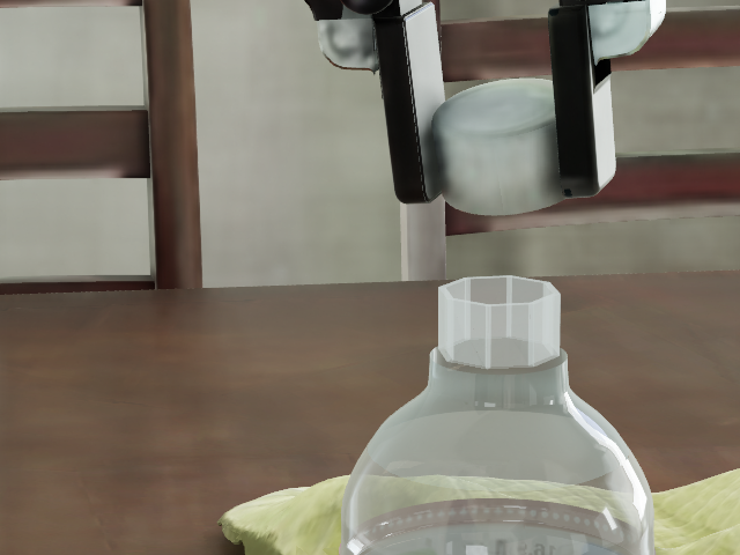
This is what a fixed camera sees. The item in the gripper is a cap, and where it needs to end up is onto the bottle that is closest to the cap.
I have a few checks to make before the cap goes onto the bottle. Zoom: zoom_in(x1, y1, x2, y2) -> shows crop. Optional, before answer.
zoom_in(400, 100, 730, 430)
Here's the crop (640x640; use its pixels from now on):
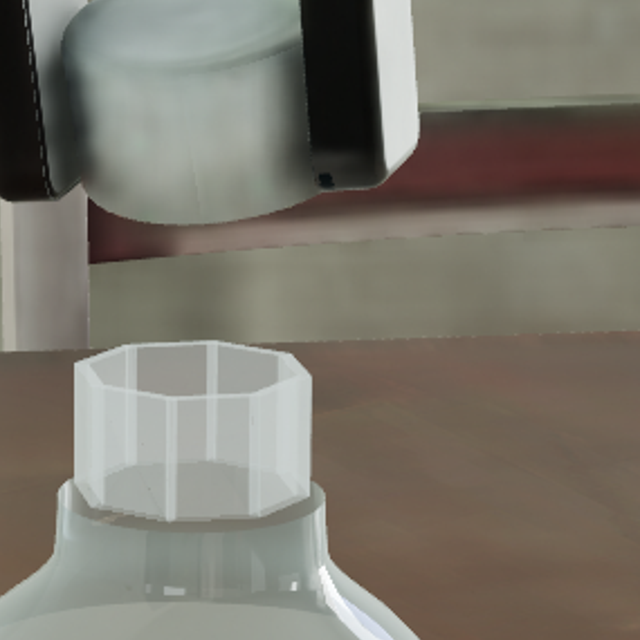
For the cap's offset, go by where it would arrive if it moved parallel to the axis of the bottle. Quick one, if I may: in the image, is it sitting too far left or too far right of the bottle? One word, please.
right
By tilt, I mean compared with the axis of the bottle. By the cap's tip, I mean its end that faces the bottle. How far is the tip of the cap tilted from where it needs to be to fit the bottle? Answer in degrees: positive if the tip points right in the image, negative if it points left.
+9°
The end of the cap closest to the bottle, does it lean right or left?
It leans right.
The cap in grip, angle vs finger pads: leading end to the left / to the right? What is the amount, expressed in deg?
0°
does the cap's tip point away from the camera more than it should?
yes
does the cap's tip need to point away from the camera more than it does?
no
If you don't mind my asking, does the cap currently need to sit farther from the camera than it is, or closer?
closer
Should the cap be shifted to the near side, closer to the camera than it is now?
Yes
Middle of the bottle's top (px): [192, 369]
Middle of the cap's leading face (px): [225, 160]
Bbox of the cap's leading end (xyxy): [82, 98, 369, 225]
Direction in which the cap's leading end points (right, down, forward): [0.17, 0.88, 0.44]
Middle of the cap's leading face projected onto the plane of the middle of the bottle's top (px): [223, 360]
